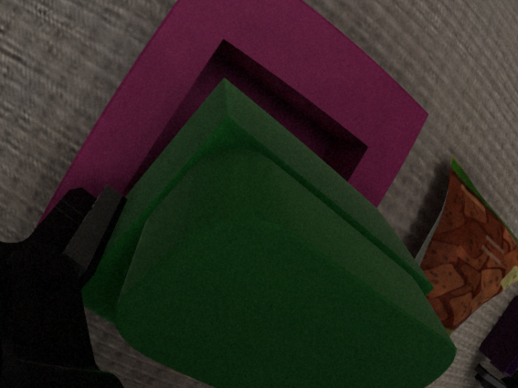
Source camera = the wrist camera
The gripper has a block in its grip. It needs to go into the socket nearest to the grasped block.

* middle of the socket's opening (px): [250, 178]
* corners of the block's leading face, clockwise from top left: [224, 76], [378, 210], [243, 324], [95, 233]
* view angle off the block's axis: 33.6°
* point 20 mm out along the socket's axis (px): [269, 196]
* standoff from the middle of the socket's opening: 12.8 mm
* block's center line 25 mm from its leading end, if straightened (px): [260, 267]
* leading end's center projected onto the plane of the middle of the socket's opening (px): [228, 212]

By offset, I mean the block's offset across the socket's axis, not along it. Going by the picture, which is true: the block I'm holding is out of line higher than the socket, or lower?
lower

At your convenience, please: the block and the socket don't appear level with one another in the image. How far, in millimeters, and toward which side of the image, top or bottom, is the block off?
Toward the bottom, 11.4 mm

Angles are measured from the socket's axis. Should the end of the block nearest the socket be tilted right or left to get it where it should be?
left

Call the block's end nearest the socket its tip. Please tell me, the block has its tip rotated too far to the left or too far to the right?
Too far to the right.

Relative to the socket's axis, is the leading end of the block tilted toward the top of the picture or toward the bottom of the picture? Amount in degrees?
11.1° up

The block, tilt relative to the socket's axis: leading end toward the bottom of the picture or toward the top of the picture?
up

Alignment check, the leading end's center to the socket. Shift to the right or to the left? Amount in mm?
6.9 mm right

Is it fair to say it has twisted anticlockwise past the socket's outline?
No
